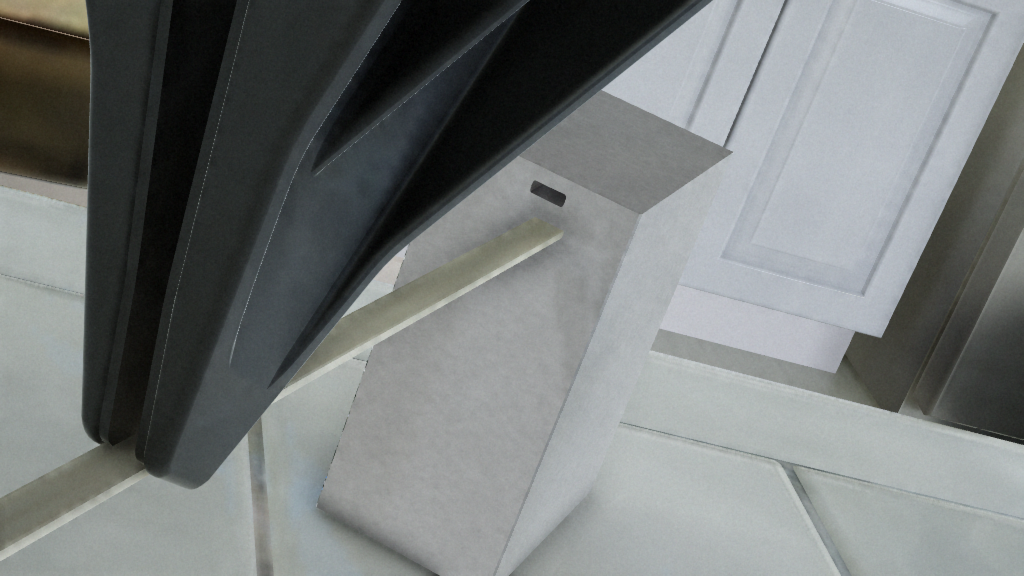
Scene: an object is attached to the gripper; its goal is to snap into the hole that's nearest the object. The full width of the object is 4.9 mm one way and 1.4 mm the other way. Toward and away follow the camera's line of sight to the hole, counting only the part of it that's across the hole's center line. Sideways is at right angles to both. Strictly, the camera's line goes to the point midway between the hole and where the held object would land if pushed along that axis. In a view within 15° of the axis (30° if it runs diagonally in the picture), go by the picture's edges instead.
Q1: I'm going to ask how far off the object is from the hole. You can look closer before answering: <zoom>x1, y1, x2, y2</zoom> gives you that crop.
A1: <zoom>480, 120, 660, 300</zoom>
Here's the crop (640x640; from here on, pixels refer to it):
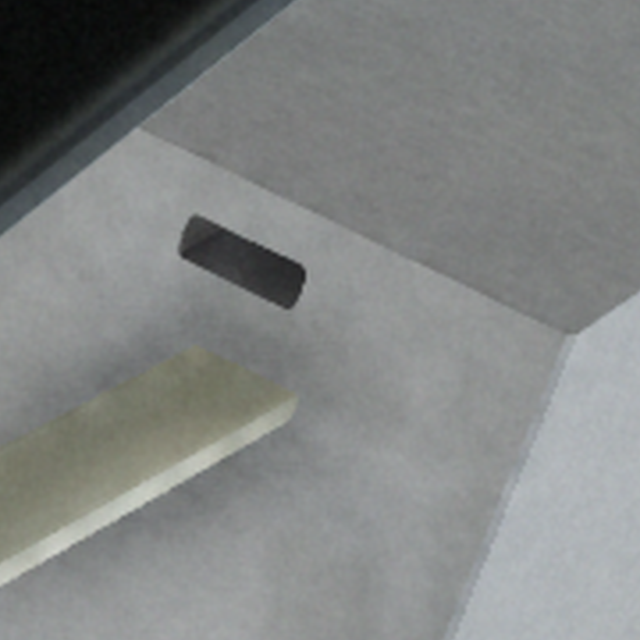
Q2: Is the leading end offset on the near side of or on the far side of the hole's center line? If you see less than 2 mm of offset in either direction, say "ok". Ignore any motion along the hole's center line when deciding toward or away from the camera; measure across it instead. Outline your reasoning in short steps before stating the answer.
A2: Leading end at (240, 383), hole at (242, 261)
Gap along the axis ≈ 7.1 mm
Pushed straight in, it lands at (303, 345)
Its miss has a component of 10.6 px to the near side
Scale that way ≈ 22.5 px/mm
Offset = 10.6 / 22.5 = 0.5 mm
So: ok
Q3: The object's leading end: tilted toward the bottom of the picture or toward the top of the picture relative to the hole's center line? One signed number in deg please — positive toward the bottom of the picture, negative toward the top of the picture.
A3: 1
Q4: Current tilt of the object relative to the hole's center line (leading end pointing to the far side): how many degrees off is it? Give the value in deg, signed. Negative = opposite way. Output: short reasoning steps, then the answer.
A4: If it were straight, the object would be seen about 25° from end-on
It's seen about 24° from end-on
Its tail end leans 25 - 24 = 1° to the near side, so its leading end points to the far side
So: 1
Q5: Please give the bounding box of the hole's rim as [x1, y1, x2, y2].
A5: [174, 211, 309, 312]
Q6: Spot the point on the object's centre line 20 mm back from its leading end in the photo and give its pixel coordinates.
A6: (48, 489)
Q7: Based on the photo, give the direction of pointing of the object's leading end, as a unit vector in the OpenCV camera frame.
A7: [0.37, -0.23, 0.90]
